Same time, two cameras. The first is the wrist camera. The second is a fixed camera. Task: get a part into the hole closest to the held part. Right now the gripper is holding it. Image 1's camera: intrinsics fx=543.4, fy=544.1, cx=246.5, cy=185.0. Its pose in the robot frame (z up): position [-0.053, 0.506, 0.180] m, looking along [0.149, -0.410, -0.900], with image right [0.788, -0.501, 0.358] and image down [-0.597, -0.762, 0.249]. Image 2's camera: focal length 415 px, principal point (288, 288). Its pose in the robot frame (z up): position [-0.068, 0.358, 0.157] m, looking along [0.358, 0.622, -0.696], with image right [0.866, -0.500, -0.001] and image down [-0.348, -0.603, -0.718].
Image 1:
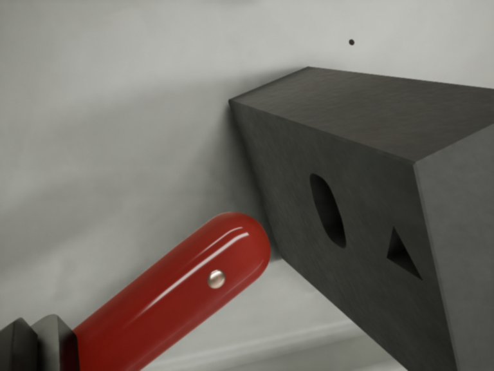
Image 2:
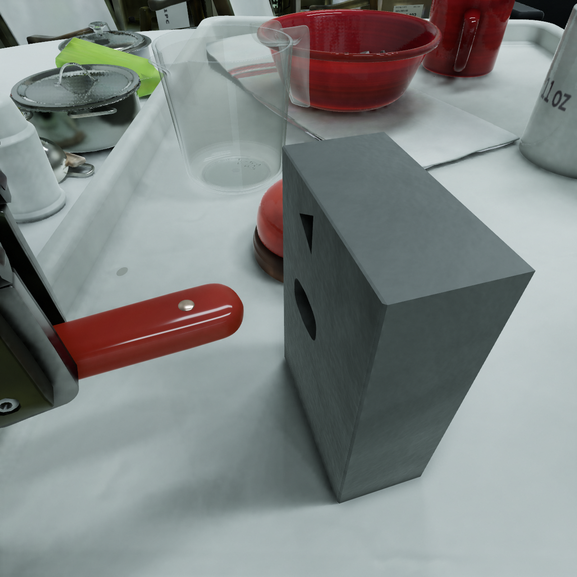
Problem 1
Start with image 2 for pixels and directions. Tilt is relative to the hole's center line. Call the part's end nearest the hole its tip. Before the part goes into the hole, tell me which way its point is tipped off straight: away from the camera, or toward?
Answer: Away
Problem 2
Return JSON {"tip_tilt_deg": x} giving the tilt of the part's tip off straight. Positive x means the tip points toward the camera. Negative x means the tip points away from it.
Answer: {"tip_tilt_deg": -11.2}
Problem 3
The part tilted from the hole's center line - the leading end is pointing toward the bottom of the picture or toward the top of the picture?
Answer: Up
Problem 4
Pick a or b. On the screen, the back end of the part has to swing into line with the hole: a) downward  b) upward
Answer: b
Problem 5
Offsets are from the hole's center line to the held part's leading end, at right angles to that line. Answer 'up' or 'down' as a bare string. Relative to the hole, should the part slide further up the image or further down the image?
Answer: down
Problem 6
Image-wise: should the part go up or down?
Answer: Down
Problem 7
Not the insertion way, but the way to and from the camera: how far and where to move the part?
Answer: 1.7 mm closer to the camera
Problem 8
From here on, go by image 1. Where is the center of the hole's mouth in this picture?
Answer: (327, 211)
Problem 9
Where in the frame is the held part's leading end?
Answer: (262, 227)
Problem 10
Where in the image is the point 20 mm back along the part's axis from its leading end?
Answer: (196, 278)
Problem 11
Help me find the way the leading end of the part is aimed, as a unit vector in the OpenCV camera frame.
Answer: [0.77, -0.58, 0.26]
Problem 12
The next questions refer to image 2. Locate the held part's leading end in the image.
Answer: (241, 303)
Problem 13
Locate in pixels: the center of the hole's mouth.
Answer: (304, 308)
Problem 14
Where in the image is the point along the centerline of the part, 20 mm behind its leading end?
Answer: (177, 321)
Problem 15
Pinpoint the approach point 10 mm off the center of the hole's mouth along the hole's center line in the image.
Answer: (273, 315)
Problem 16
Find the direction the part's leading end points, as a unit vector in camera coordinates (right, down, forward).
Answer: [0.89, -0.24, 0.39]
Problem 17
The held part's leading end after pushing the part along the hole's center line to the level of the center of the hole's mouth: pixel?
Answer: (299, 290)
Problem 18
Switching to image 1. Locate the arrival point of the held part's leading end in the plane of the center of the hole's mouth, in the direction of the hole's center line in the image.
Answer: (327, 195)
